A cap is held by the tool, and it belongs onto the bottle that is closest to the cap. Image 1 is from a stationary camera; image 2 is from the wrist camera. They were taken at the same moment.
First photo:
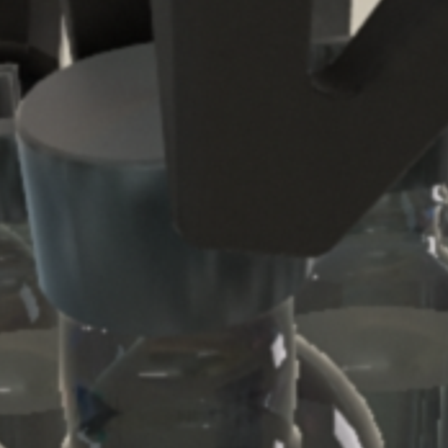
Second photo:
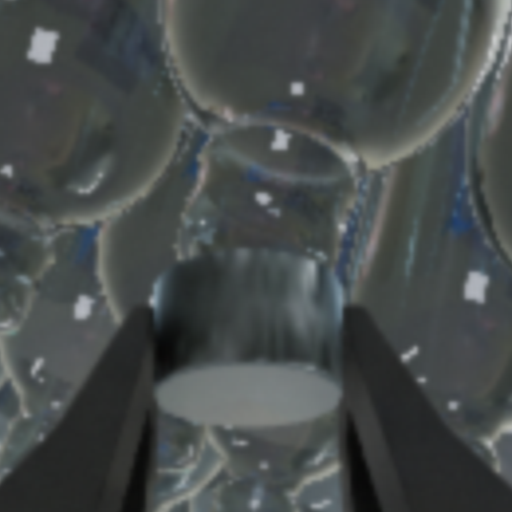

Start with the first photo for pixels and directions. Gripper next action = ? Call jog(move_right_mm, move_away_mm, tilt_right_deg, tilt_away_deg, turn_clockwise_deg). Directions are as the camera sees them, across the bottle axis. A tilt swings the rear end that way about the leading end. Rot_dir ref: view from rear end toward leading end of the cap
jog(-0.2, 0.5, 1, 16, 0)
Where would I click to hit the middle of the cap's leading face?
[173, 259]
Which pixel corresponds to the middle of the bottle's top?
[174, 301]
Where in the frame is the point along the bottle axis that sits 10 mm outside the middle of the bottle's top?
[170, 204]
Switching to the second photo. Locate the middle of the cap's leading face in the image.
[247, 292]
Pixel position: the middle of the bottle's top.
[251, 267]
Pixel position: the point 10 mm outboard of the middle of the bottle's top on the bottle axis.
[234, 321]
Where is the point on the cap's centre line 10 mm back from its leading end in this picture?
[247, 353]
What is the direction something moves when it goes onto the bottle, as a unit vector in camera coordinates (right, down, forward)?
[0.27, -0.84, 0.46]
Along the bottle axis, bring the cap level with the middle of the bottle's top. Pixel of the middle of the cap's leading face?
[254, 267]
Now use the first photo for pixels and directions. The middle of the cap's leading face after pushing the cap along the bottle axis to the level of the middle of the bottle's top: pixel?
[175, 302]
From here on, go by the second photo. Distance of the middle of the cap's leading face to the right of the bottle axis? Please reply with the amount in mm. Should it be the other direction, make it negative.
0.5
